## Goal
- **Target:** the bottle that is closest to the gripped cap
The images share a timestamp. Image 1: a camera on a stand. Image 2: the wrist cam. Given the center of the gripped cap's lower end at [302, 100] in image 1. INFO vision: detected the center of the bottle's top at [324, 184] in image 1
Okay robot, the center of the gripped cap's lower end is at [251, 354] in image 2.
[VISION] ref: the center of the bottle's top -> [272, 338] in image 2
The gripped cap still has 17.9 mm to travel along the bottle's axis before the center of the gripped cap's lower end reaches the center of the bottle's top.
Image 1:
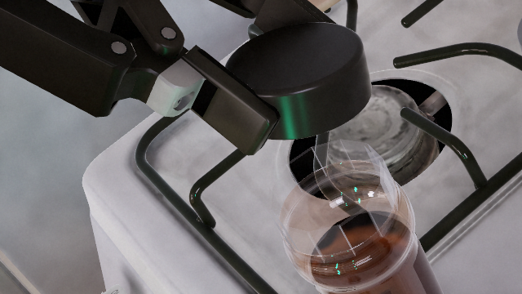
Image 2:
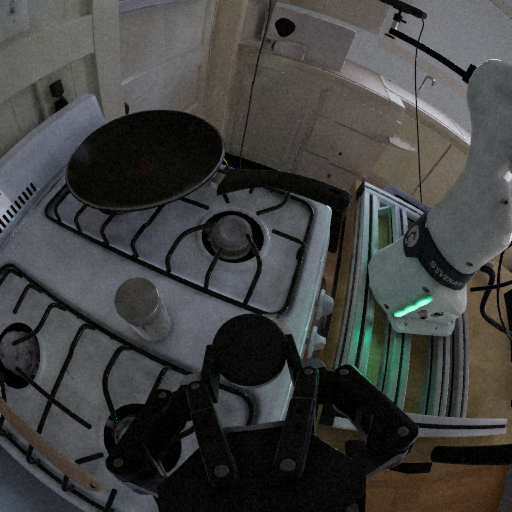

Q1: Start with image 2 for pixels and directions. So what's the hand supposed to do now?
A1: Tilt the gripped cap's back end 12.7° right and 3.2° down in the image, pivoting on its leading end. Shift the gripped cap 20.7 mm right and 16.1 mm up in the image. Then slide it straight on.
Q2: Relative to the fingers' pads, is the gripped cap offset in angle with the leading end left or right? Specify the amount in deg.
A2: left, 2.0°
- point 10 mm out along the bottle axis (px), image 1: [314, 165]
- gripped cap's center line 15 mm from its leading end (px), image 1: [294, 64]
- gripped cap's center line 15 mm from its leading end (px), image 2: [249, 349]
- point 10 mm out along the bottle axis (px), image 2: [276, 335]
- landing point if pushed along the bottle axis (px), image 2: [247, 357]
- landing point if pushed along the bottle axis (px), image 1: [320, 135]
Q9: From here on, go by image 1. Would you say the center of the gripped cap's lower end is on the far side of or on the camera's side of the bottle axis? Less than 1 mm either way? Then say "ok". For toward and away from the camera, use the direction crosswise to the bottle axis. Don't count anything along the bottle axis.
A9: far side
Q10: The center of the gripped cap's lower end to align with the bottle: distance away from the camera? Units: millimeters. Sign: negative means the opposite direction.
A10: -25.3
